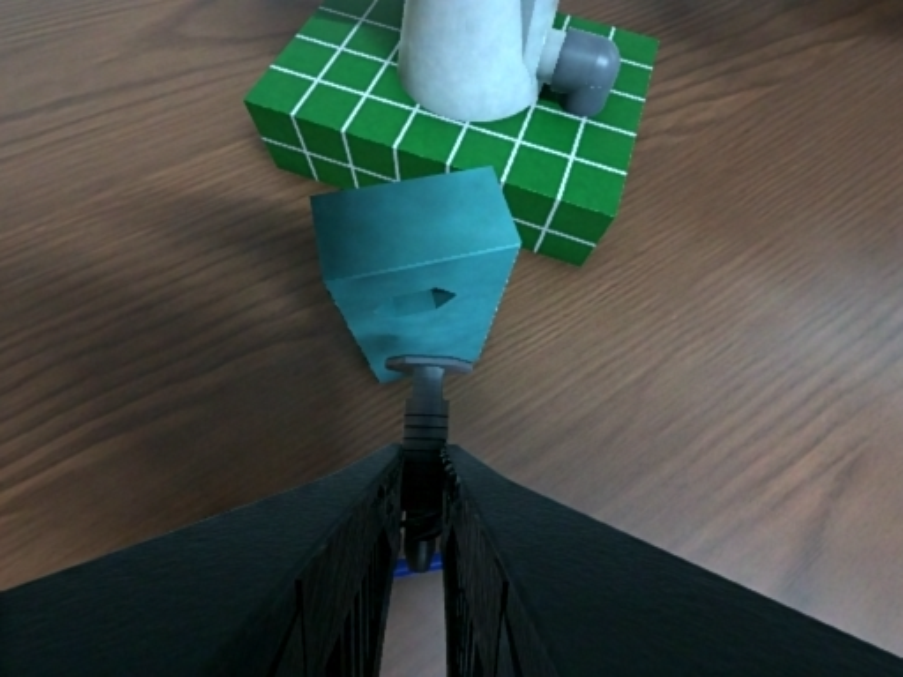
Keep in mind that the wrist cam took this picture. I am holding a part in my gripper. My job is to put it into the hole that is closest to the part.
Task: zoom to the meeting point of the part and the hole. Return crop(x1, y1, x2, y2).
crop(300, 220, 740, 660)
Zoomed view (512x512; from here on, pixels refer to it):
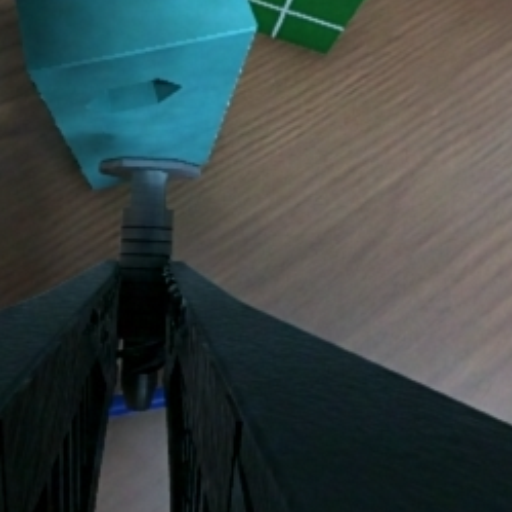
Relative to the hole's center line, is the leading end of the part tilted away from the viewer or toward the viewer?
toward
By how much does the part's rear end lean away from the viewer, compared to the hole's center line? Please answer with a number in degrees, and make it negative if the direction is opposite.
4.5
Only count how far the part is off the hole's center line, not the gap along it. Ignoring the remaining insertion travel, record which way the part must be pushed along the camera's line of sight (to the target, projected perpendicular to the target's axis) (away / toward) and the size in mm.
Away, 8 mm
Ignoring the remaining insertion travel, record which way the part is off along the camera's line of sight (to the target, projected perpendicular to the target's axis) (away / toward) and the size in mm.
Toward, 8 mm
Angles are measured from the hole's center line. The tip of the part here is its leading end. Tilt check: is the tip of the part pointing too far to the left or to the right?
right
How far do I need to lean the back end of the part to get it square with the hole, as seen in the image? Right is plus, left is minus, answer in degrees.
16.6°
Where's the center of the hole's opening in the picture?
(134, 96)
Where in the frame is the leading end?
(150, 162)
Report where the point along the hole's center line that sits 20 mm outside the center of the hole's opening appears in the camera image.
(153, 173)
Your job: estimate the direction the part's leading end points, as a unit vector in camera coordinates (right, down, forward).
[0.03, -0.96, 0.27]
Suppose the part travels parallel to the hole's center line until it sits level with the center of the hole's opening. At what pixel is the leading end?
(130, 81)
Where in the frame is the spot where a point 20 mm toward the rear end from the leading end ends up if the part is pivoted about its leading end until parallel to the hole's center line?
(173, 256)
